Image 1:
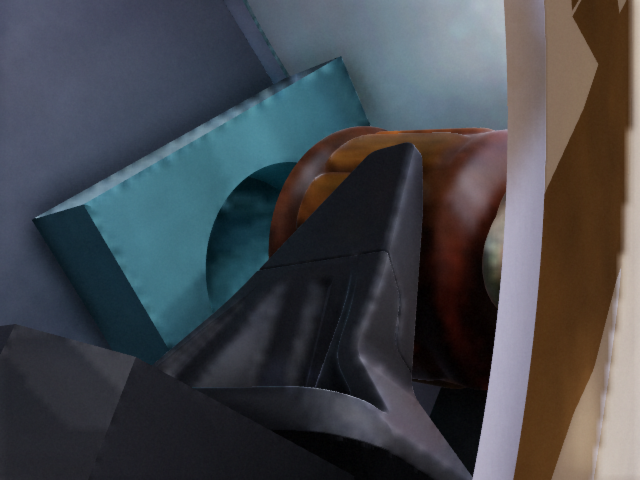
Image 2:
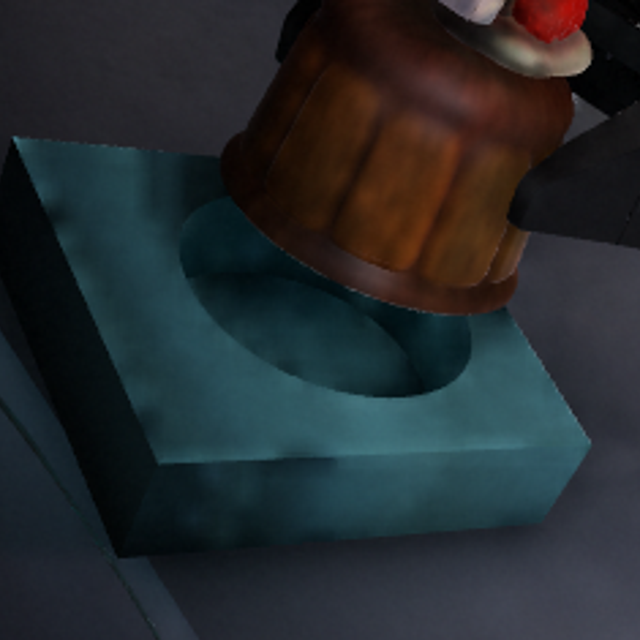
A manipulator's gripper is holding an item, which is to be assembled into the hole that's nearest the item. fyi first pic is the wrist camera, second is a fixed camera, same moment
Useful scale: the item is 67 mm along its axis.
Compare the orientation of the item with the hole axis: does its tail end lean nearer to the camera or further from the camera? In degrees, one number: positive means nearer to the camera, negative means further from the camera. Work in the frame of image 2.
-8

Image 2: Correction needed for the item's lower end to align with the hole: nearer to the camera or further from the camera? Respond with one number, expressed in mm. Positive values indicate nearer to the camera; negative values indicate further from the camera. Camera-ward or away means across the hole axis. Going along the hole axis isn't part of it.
-4.9

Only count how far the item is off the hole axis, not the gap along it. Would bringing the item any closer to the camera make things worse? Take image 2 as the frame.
Yes

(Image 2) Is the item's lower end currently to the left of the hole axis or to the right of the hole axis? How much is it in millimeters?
1.5 mm right

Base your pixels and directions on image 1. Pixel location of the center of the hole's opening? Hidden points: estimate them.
[303, 275]

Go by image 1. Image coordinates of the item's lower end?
[359, 250]

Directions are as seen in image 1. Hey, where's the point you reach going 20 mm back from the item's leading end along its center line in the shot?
[423, 254]

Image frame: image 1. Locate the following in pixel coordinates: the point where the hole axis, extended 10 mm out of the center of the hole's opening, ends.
[328, 273]

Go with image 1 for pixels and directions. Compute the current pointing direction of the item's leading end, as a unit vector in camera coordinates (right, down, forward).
[-0.71, -0.04, 0.70]

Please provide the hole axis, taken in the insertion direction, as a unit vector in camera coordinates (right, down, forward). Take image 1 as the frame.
[-0.72, 0.10, 0.69]

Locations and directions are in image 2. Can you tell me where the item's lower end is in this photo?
[369, 228]

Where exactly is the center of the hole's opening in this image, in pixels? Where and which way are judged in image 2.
[330, 291]

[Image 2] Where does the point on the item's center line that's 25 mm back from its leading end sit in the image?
[417, 124]

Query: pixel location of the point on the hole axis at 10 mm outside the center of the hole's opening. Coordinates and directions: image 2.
[347, 257]

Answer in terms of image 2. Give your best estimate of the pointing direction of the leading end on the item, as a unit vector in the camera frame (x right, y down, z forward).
[-0.47, 0.75, 0.46]

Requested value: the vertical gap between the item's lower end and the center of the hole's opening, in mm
22.1

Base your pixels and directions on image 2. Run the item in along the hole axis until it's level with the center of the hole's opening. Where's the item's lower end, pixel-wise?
[331, 306]

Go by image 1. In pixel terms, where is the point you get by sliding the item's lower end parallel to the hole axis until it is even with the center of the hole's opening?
[299, 257]
